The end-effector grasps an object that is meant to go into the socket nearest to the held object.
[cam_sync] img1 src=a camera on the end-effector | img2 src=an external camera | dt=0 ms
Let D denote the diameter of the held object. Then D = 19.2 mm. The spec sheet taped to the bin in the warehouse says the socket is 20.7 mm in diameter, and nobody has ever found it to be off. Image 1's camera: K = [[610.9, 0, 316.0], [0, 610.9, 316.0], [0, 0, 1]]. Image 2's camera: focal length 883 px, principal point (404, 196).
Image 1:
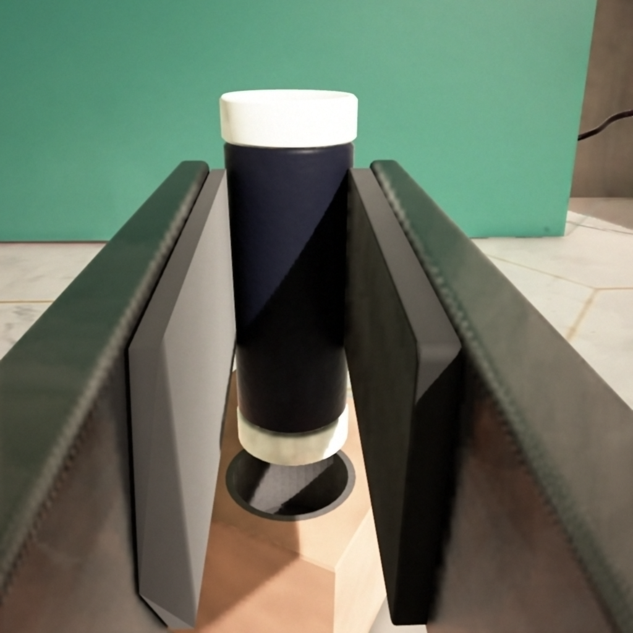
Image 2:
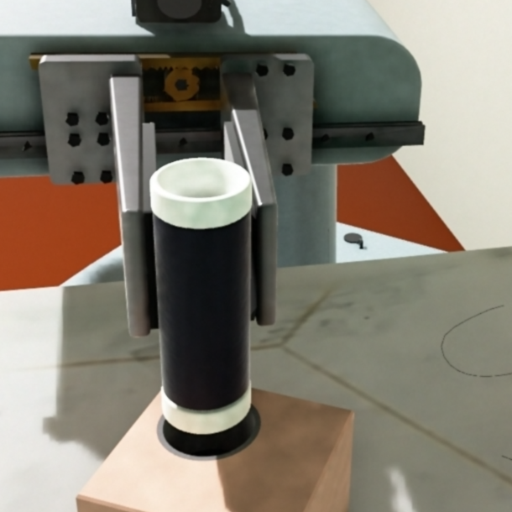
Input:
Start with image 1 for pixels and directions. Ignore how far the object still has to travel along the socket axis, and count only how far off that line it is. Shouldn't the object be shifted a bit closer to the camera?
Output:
Yes
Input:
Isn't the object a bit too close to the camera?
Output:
No
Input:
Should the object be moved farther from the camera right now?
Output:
No
